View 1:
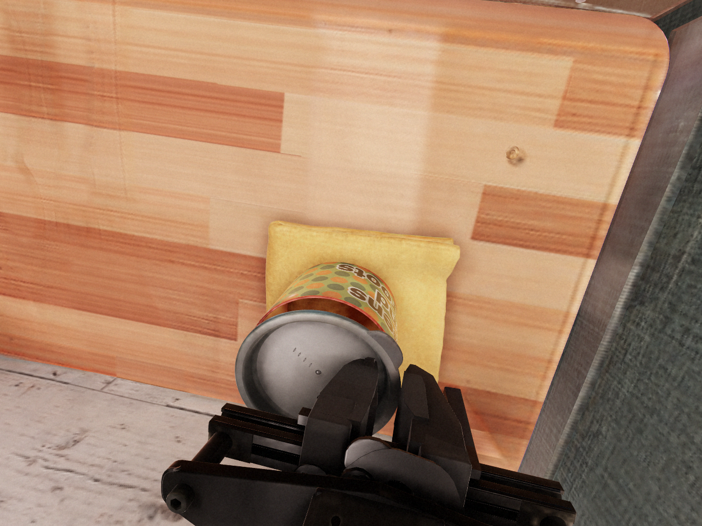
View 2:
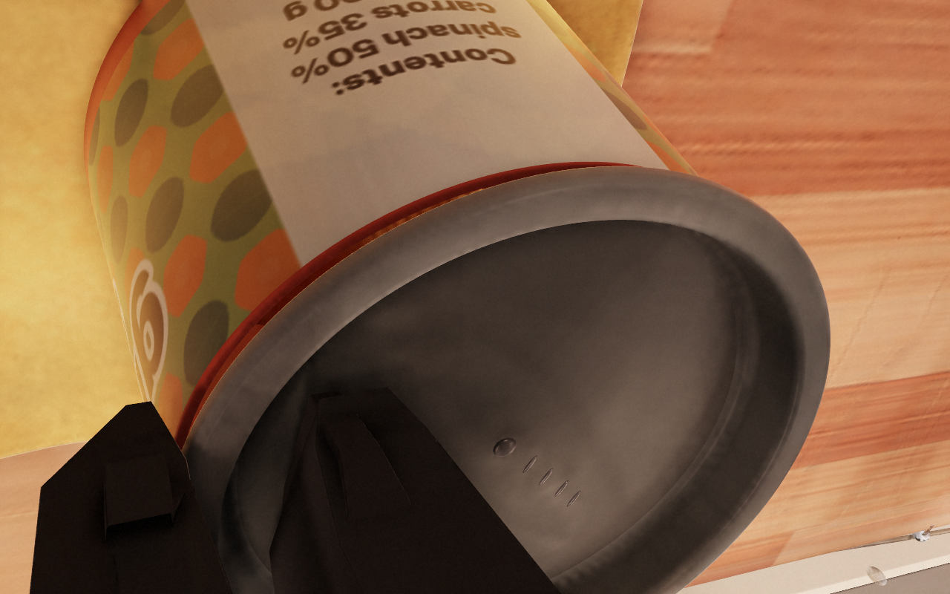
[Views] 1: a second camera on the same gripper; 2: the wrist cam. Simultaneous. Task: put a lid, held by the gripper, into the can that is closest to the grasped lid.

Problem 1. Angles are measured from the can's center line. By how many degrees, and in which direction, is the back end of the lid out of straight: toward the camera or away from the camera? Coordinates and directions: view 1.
5°, away from the camera
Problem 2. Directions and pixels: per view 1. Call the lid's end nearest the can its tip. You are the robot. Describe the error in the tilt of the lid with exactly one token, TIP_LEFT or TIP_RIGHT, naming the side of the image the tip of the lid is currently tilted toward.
TIP_LEFT
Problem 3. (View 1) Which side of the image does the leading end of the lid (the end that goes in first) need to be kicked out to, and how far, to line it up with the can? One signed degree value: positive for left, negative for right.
-3°
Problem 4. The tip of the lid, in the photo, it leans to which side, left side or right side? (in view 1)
left
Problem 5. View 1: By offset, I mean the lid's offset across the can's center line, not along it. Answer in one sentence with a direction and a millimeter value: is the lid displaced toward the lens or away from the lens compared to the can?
It is displaced 1.6 mm away from the lens.
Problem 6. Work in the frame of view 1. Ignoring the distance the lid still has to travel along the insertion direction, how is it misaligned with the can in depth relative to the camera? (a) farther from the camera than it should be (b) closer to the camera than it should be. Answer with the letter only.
a
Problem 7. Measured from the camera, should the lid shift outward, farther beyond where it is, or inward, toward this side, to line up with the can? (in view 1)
Inward
